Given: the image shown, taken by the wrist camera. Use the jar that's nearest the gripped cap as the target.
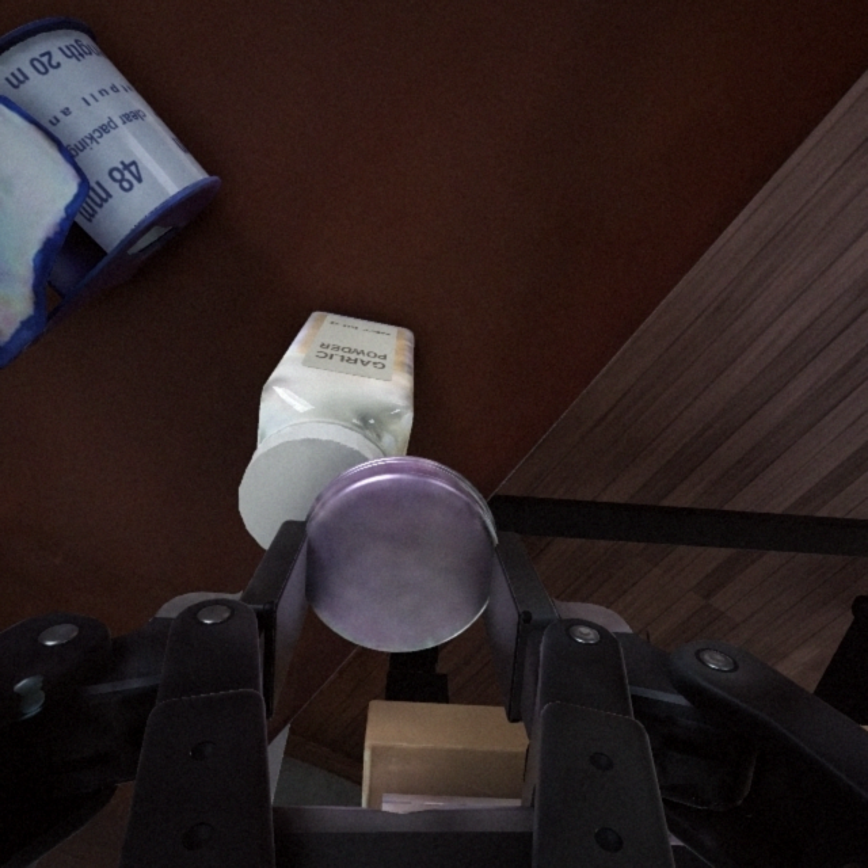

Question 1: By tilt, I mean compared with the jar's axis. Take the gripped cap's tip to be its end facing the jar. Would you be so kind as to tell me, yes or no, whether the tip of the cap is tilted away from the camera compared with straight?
Yes
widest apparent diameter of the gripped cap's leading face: 195 px
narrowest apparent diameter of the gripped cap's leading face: 174 px
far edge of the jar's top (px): [309, 568]
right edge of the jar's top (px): [394, 518]
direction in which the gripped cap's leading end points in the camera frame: [-0.05, -0.26, 0.96]
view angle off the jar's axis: 34.7°

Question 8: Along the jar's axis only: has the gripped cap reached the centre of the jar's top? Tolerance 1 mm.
no
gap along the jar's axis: 13.5 mm
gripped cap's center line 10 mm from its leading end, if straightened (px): [398, 574]
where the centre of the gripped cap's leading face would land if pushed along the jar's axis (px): [401, 512]
